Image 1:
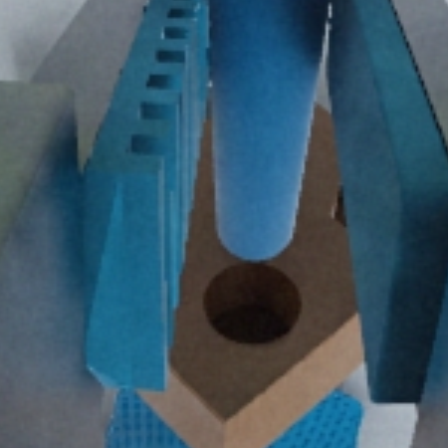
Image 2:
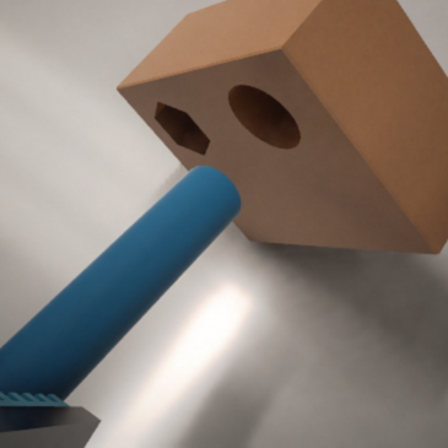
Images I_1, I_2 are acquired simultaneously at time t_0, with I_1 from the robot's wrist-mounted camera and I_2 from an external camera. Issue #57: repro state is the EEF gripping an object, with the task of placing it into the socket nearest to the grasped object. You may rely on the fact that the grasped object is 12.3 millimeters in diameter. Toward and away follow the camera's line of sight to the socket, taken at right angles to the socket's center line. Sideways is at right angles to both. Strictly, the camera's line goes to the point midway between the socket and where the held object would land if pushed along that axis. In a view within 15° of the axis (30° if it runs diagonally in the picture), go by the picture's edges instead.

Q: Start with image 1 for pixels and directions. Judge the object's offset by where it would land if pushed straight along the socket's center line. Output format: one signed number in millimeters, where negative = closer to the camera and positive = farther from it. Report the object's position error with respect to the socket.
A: 4

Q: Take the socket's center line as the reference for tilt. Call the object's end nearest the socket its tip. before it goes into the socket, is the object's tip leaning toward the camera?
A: no
